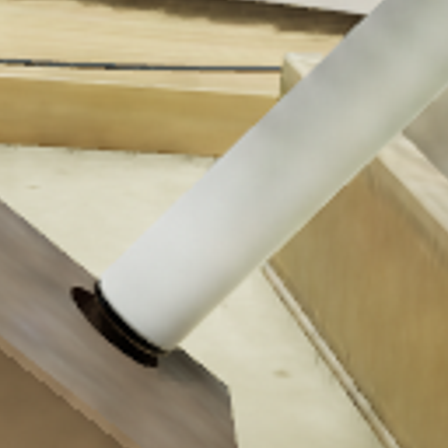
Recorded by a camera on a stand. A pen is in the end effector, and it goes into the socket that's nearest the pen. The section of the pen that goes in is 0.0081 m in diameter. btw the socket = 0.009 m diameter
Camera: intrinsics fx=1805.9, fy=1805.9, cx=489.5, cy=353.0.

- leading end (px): [126, 322]
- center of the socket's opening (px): [115, 327]
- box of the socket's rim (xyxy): [70, 286, 158, 367]
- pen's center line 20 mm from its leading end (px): [307, 147]
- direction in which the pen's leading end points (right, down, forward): [-0.73, 0.68, 0.12]
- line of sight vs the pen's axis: 75.8 degrees
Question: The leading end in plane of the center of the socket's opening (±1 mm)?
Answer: yes
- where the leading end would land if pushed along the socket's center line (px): [119, 330]
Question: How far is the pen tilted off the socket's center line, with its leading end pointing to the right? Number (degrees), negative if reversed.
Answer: -2.1
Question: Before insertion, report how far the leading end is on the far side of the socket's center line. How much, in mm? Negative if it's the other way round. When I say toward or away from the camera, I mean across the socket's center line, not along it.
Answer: 0.2
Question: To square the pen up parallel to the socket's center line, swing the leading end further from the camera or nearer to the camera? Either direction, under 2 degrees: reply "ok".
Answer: ok
